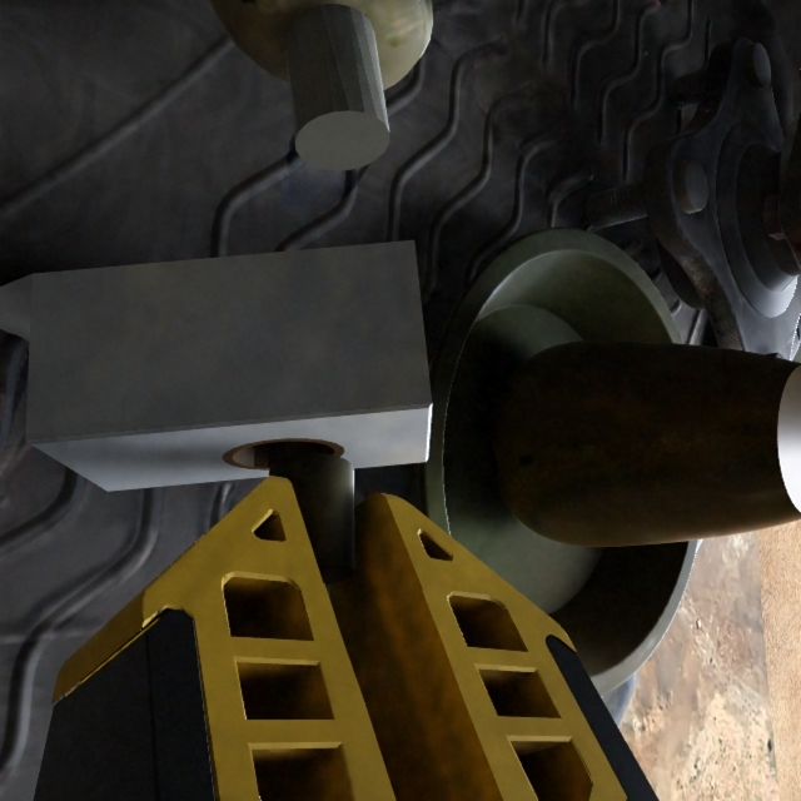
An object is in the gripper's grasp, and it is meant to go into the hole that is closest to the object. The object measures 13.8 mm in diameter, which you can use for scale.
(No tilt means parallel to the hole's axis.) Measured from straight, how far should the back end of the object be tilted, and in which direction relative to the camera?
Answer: 8°, away from the camera
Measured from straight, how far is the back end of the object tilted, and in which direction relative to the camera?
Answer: 8°, toward the camera
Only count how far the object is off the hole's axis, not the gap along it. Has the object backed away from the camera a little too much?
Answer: Yes
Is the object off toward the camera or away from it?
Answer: away
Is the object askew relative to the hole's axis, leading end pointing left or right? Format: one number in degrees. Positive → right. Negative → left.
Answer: 2
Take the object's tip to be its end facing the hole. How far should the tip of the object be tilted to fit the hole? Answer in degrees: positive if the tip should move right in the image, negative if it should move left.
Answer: -2°
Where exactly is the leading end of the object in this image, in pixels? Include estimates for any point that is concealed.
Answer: (311, 468)
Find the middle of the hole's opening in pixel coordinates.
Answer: (284, 455)
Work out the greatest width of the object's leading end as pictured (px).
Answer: 84
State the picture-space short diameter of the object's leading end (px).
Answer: 31
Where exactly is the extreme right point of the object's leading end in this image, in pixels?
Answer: (353, 467)
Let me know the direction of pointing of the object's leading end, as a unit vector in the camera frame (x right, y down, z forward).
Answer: [-0.07, -0.90, 0.44]
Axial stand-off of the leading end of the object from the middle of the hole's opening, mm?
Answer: 1.8 mm
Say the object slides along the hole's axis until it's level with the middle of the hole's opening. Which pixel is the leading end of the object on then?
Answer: (310, 458)
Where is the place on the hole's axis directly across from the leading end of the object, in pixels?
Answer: (284, 466)
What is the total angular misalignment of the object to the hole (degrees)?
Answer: 8
